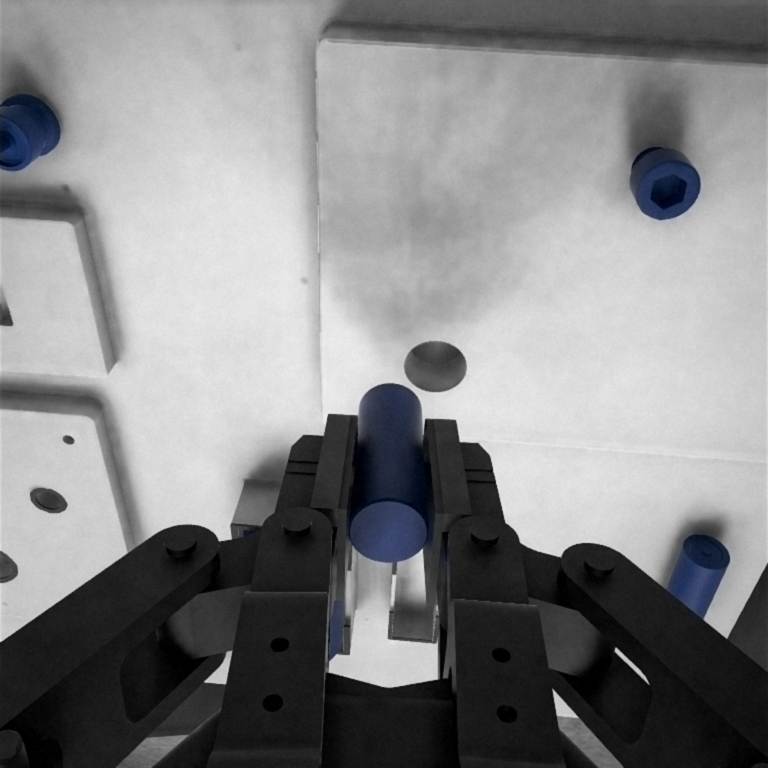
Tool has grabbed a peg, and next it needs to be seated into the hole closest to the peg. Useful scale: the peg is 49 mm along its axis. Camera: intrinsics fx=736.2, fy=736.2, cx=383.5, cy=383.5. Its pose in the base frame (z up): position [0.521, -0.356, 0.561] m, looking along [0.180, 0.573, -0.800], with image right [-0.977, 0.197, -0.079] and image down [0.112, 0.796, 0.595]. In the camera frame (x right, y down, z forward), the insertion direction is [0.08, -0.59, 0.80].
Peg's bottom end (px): [390, 410]
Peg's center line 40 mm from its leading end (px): [388, 505]
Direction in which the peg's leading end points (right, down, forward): [0.01, -0.46, 0.89]
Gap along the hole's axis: 16.4 mm
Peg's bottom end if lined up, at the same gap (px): [433, 404]
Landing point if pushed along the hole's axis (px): [394, 372]
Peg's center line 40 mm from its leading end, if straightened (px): [376, 527]
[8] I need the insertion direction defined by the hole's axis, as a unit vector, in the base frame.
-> [0.00, 0.00, -1.00]
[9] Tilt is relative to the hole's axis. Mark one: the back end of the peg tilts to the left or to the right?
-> right
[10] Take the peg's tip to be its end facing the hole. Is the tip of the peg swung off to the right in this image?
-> No.
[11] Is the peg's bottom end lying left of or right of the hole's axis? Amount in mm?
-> Left, 11.0 mm
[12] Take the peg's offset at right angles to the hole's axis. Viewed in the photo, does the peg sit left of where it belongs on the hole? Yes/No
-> Yes
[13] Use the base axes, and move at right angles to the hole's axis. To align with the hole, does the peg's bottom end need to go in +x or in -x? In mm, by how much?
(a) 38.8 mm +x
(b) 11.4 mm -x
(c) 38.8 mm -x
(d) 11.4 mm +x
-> b
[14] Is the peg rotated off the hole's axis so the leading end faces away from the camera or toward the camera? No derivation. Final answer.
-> Away
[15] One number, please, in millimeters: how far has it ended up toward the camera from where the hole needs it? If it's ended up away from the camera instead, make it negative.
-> -2.9 mm
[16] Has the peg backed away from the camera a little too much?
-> Yes
